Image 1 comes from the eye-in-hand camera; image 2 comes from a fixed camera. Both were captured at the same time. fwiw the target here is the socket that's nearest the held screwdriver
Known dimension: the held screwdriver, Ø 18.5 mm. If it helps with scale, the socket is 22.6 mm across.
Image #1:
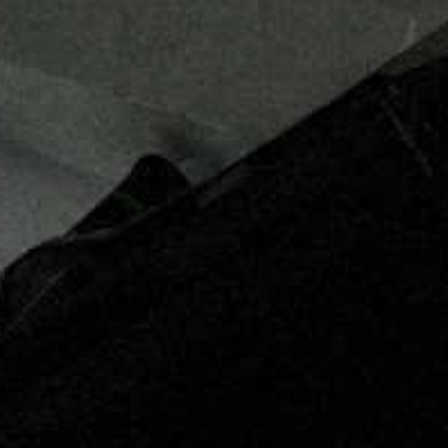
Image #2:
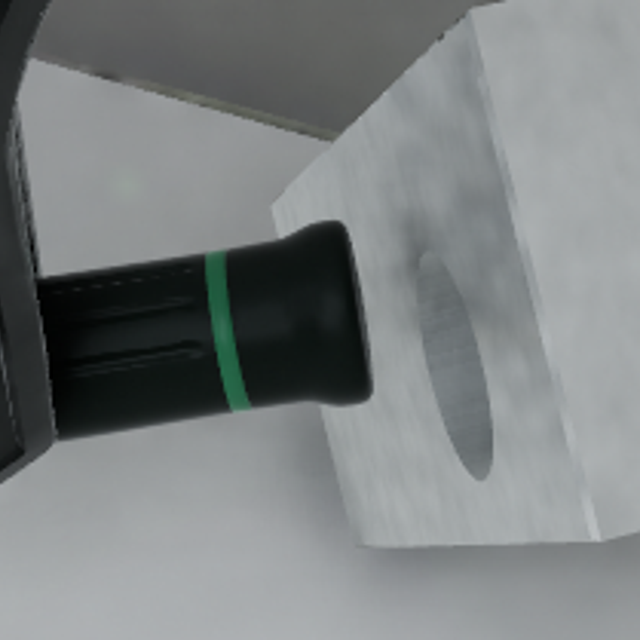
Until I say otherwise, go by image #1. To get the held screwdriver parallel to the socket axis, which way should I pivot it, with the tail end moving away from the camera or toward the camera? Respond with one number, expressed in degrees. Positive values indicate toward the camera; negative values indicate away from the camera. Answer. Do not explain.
+1
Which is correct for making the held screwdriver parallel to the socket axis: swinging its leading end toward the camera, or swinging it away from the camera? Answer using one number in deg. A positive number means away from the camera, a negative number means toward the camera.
+1
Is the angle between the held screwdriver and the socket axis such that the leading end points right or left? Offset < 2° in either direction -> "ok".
Right
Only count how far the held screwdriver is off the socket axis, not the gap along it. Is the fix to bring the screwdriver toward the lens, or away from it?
Away from the lens, 4 mm.
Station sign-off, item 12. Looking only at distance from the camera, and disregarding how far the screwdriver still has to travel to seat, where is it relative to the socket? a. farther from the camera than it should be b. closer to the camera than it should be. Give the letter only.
b
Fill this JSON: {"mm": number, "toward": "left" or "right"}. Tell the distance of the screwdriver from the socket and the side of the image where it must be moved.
{"mm": 10, "toward": "right"}
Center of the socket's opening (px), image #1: (220, 188)
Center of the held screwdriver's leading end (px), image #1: (174, 180)
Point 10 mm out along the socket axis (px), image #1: (201, 223)
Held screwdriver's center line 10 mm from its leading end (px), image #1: (144, 208)
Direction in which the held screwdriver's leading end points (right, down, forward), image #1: [0.72, -0.62, 0.31]
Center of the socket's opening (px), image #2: (453, 366)
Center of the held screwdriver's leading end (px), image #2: (364, 309)
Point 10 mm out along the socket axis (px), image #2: (354, 390)
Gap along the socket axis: 6 mm
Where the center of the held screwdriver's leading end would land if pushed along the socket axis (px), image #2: (417, 296)
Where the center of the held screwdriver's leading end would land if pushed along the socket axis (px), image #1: (185, 161)
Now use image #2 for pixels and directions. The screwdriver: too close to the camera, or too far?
Too far
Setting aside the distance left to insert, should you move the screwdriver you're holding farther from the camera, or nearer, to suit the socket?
Nearer
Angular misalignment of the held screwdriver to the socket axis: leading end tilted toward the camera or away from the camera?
Toward
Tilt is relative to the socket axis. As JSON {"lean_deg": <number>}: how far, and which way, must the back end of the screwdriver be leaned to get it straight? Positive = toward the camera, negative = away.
{"lean_deg": 13}
